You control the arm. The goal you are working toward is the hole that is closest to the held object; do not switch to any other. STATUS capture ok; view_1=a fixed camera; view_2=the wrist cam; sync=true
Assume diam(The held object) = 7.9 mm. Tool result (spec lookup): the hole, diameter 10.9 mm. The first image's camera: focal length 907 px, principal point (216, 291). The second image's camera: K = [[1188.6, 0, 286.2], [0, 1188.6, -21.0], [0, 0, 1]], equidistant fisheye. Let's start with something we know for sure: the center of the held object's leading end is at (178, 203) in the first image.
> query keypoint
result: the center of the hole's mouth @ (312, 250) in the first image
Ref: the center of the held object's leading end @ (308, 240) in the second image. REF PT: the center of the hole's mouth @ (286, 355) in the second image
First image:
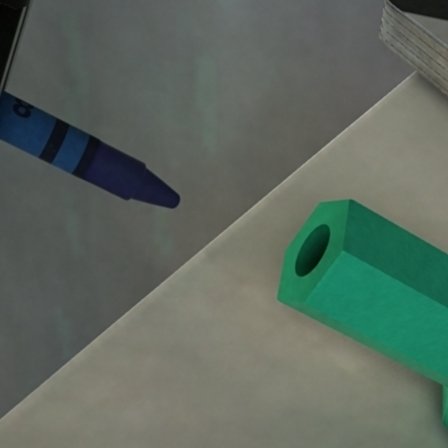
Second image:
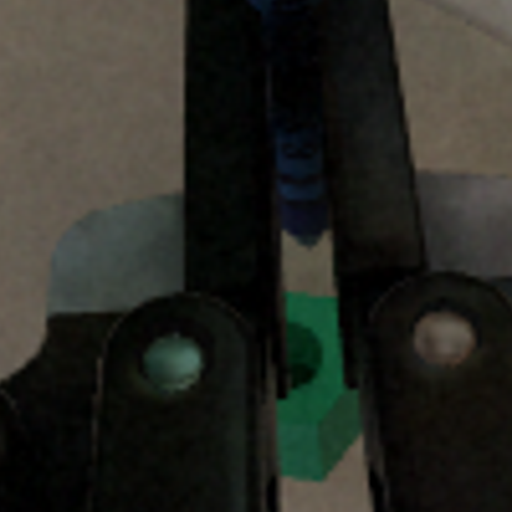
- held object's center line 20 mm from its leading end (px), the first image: (82, 155)
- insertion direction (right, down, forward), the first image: [0.84, 0.42, 0.33]
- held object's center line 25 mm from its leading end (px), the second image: (300, 154)
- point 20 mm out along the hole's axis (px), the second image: (280, 312)
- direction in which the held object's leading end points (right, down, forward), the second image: [0.05, 0.60, 0.80]
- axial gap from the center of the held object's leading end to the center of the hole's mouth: 24.5 mm
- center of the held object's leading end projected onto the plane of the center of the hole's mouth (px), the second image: (312, 301)
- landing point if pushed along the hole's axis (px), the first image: (286, 260)

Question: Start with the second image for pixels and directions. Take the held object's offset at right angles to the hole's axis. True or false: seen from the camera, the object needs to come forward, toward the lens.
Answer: True

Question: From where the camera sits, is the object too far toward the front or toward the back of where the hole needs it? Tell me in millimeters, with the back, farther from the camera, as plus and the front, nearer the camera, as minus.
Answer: +8.4 mm

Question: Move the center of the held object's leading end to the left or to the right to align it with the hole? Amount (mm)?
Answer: 4.8 mm left

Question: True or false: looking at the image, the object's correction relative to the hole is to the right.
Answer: False

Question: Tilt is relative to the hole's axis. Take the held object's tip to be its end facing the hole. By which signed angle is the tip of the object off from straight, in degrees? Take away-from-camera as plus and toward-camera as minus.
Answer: -2°

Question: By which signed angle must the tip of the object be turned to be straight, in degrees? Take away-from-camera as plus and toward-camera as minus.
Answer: +2°

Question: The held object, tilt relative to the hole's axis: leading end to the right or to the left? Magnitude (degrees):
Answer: 0 degrees

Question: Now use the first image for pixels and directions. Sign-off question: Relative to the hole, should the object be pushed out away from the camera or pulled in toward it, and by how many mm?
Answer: In toward the camera, 8.8 mm

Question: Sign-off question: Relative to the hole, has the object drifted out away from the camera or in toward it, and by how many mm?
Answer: Out away from the camera, 8.8 mm
